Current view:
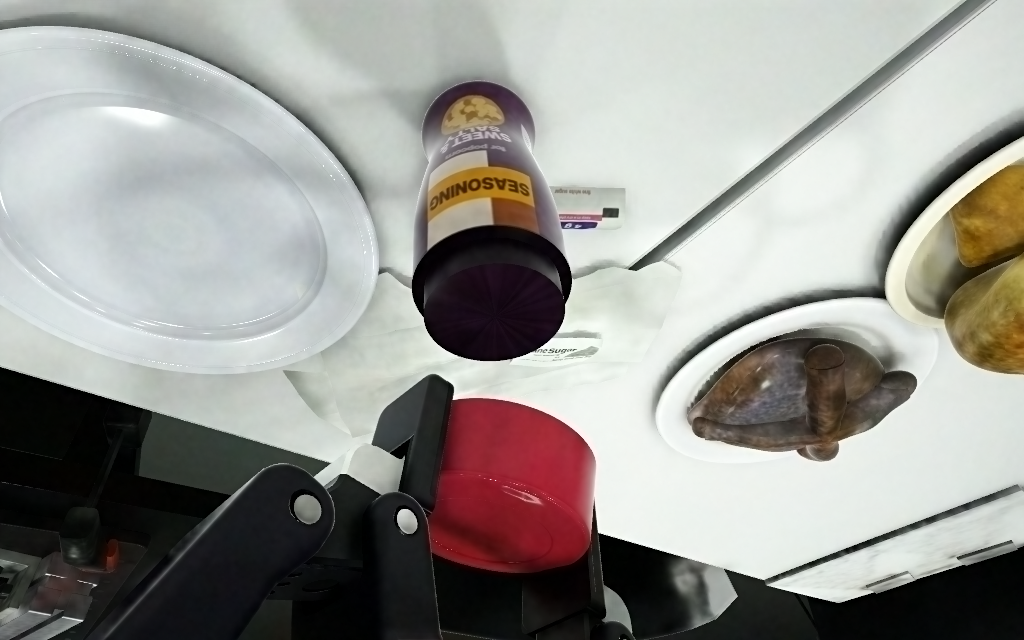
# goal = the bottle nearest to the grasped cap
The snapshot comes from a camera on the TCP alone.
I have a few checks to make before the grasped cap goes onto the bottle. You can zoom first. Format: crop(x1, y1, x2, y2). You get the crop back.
crop(220, 130, 680, 590)
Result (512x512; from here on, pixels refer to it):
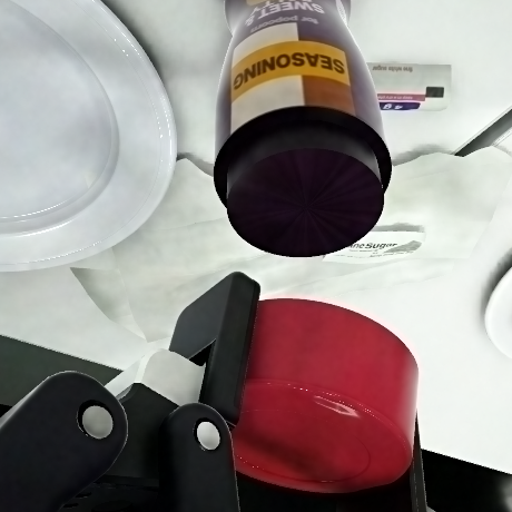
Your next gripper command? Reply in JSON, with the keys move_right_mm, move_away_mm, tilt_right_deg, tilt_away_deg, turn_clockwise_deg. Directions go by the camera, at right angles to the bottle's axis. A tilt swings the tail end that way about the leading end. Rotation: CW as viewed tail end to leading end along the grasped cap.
{"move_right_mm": 1.9, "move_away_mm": -9.2, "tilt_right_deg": 14, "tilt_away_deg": 3, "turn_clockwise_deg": 0}
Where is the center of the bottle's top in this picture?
(306, 207)
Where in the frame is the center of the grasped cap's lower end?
(311, 363)
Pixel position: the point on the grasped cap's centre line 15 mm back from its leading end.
(299, 423)
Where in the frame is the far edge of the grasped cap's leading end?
(315, 414)
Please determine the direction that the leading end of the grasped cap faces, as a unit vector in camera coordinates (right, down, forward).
[0.17, -0.70, 0.70]
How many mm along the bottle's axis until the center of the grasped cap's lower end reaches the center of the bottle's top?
41.2 mm
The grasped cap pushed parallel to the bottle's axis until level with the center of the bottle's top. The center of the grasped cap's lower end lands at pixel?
(301, 230)
